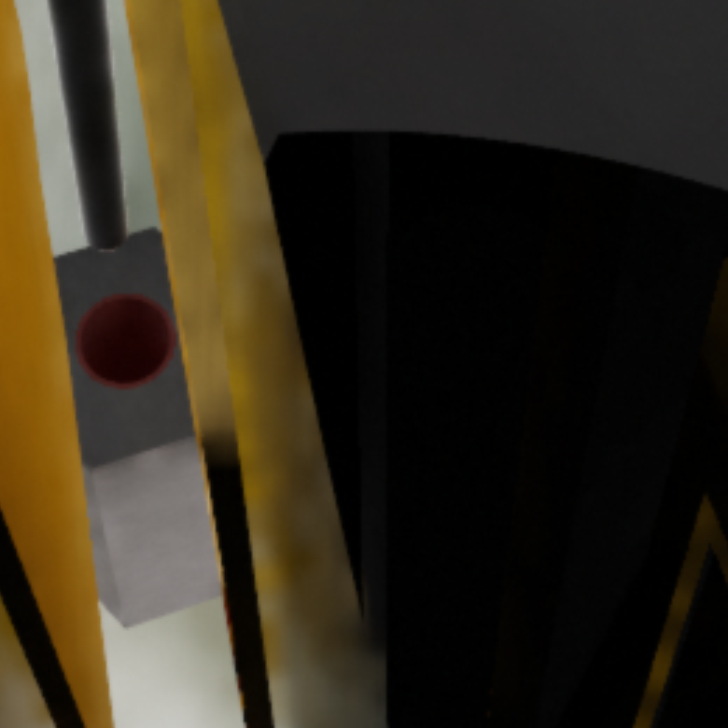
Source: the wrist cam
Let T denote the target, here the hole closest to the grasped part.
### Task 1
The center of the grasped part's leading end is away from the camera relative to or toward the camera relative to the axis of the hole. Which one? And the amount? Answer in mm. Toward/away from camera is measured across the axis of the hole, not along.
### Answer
away, 5 mm

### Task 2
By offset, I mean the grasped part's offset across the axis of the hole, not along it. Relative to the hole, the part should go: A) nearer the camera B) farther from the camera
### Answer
A

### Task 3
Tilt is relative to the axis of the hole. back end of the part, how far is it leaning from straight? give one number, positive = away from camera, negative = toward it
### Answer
+4.7°

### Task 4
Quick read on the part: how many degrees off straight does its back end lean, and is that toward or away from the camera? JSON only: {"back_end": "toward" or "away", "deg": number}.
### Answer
{"back_end": "away", "deg": 4.7}

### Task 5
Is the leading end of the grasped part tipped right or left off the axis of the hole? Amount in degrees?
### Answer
left, 1.1°

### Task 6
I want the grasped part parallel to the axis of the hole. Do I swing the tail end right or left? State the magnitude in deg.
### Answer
left, 1.1°
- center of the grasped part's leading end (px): [106, 239]
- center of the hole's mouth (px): [125, 339]
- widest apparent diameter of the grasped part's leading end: 46 px
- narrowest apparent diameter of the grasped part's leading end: 38 px
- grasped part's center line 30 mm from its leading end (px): [79, 16]
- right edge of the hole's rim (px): [169, 331]
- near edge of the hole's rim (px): [132, 382]
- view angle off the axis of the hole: 27.8°
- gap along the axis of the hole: 10 mm
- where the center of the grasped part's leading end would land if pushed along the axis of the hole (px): [115, 293]
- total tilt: 4.9°
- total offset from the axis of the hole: 5 mm
